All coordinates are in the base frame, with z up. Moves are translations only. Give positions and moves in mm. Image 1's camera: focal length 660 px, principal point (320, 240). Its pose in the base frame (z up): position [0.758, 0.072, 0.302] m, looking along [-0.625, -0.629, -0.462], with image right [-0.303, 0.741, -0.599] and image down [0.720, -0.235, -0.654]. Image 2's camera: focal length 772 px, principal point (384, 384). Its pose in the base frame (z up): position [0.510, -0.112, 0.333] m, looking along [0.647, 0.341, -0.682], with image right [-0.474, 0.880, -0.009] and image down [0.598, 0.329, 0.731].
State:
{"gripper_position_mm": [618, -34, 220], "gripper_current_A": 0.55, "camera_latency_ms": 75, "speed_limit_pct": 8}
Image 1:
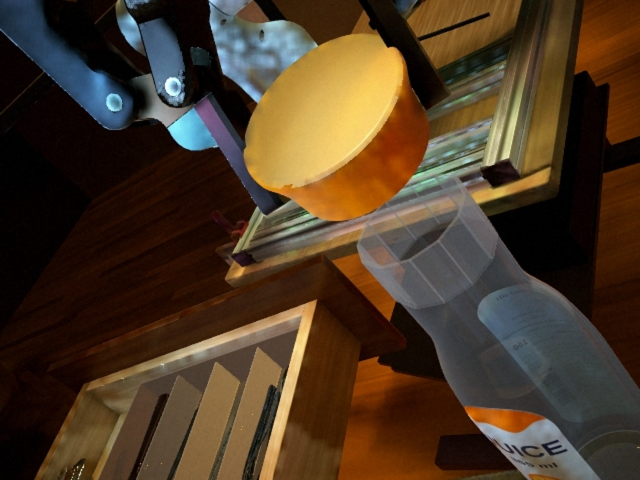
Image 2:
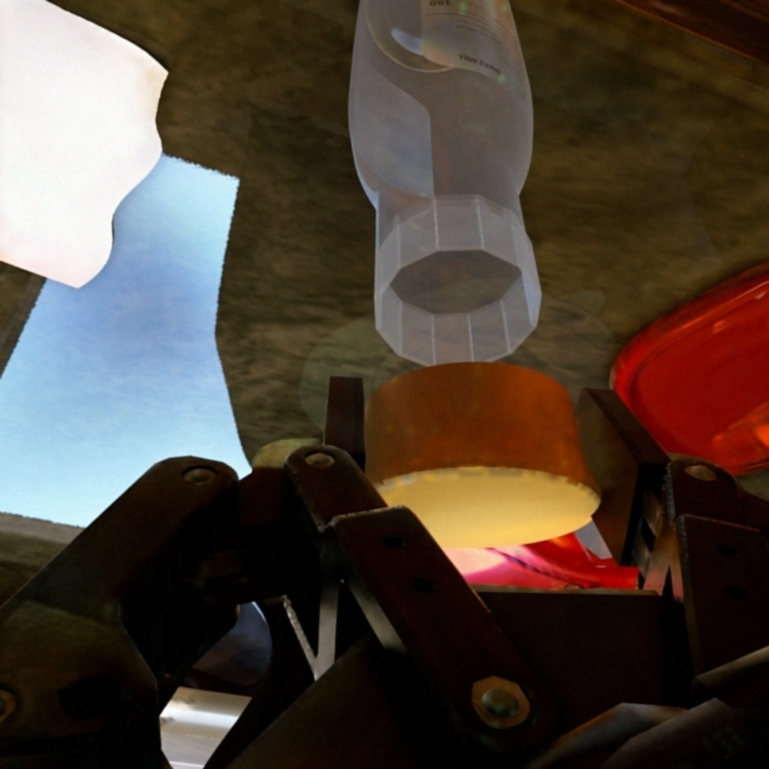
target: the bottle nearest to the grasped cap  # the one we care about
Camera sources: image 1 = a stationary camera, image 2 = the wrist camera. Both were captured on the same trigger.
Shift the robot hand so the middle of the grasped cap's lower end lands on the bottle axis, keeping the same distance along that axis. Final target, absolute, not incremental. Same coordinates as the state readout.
[615, -36, 220]
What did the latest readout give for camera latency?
75 ms
